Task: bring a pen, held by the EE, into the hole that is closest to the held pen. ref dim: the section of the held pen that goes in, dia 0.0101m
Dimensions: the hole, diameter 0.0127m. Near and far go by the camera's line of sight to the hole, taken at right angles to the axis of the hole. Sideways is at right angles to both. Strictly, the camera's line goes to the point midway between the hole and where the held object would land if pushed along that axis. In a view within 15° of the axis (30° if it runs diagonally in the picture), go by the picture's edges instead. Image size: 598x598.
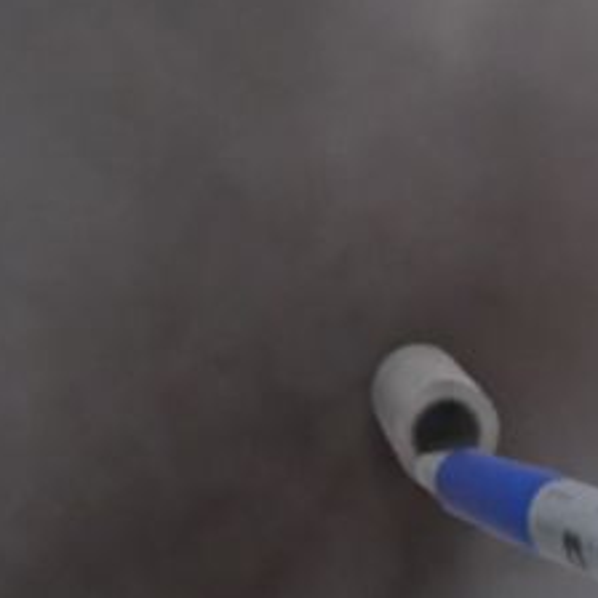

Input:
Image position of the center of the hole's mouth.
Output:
(446, 434)

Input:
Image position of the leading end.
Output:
(426, 467)

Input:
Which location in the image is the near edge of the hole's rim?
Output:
(429, 406)

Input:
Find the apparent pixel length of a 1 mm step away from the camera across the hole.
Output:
4.9

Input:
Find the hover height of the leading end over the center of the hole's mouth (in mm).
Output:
25.6 mm

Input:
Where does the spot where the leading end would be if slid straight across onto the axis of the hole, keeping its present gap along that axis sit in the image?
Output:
(471, 470)

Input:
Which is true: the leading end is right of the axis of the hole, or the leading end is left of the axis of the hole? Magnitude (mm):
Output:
left, 6.4 mm

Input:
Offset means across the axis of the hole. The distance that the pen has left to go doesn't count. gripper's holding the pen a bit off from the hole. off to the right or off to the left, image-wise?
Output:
to the left

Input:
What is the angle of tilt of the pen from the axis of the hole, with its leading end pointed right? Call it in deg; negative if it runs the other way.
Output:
-11

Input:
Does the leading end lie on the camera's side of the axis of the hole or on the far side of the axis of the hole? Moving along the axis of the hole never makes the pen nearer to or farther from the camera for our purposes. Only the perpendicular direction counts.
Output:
camera's side

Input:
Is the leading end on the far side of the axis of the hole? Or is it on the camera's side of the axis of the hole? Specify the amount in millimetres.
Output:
camera's side, 5.2 mm

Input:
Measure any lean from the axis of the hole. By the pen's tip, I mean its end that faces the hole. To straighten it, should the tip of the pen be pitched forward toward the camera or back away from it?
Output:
The tip should be pitched forward toward the camera.
